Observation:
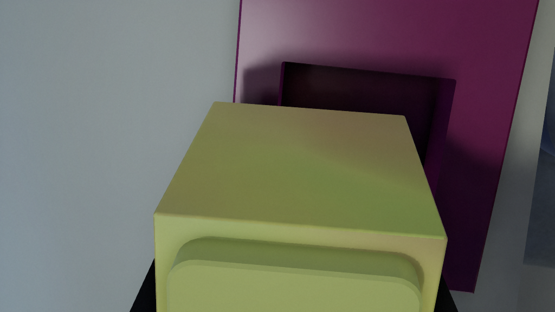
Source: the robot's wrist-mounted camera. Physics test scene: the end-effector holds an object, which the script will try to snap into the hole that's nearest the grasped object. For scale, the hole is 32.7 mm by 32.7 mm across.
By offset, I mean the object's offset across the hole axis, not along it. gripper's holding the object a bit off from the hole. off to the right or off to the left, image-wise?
to the left
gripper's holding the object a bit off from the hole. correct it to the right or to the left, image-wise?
to the right
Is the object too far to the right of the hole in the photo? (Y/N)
N
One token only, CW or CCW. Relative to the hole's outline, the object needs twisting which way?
CW
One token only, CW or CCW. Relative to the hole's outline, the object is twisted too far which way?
CCW
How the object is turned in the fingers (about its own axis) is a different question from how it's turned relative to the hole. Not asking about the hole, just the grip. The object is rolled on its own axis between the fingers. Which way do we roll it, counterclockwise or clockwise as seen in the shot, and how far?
Counterclockwise, 7.6°
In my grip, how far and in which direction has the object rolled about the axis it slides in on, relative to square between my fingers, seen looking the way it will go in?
7.6° clockwise
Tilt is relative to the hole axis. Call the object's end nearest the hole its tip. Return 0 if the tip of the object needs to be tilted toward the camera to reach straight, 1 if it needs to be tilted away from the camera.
1
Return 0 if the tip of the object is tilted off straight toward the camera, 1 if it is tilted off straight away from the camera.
0
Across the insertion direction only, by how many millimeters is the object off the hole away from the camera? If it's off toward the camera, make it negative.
+2.2 mm
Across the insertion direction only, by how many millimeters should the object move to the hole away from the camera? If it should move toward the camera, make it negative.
-2.2 mm
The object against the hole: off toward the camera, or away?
away
